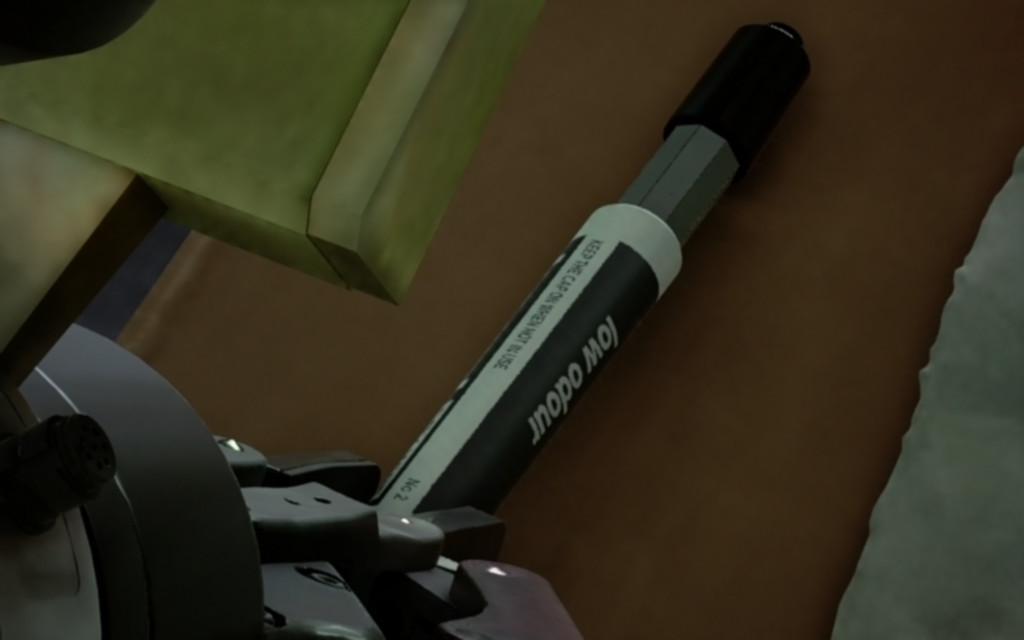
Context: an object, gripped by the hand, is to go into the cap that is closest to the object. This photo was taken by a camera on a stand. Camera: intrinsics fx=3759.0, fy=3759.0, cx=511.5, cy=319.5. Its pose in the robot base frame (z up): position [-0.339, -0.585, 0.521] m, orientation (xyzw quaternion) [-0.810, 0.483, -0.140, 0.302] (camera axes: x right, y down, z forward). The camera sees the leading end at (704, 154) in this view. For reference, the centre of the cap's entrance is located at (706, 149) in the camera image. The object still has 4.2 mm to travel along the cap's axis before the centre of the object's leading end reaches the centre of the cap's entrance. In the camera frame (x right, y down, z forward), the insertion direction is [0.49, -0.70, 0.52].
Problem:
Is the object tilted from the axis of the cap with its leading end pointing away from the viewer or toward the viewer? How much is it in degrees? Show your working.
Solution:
If it were straight, the object would be seen about 55° from end-on
It's seen about 50° from end-on
Its rear end leans 55 - 50 = 5° toward the viewer, so its leading end points away from the viewer
Final answer: Away, 5°
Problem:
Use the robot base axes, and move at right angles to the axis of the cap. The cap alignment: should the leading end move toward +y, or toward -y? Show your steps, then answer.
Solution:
Move to the right ≈ -0.1 mm, along [0.00, -0.92, -0.40]
Move away from the viewer ≈ 4.5 mm, along [0.00, 0.40, -0.92]
y: -0.1 × -0.92 + 4.5 × 0.4 = 1.9 mm
Final answer: +y
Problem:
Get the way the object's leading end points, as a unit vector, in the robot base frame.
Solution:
[1.00, 0.00, -0.10]
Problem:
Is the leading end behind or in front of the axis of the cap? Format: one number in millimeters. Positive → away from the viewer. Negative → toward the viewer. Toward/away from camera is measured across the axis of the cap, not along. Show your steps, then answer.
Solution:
Leading end at (704, 154), cap at (706, 149)
Gap along the axis ≈ 4.2 mm
Pushed straight in, it lands at (715, 137)
Its miss has a component of 15.1 px toward the viewer
Scale that way ≈ 3.36 px/mm
Offset = 15.1 / 3.36 = 4.5 mm
Final answer: -4.5
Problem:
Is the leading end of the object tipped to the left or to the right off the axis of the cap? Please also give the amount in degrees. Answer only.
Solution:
Right, 2°
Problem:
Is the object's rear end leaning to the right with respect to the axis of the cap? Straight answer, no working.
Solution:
No
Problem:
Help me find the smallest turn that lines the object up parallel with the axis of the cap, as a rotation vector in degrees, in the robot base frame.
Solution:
[0, -5, 0]
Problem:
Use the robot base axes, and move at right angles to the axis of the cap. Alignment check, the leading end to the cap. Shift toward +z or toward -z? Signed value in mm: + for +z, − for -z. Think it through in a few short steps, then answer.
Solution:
Move to the right ≈ -0.1 mm, along [0.00, -0.92, -0.40]
Move away from the viewer ≈ 4.5 mm, along [0.00, 0.40, -0.92]
z: -0.1 × -0.4 + 4.5 × -0.92 = -4.1 mm
Final answer: -4.1
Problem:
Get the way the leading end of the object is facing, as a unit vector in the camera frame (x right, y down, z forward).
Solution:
[0.50, -0.63, 0.59]
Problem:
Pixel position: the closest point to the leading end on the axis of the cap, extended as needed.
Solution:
(694, 166)
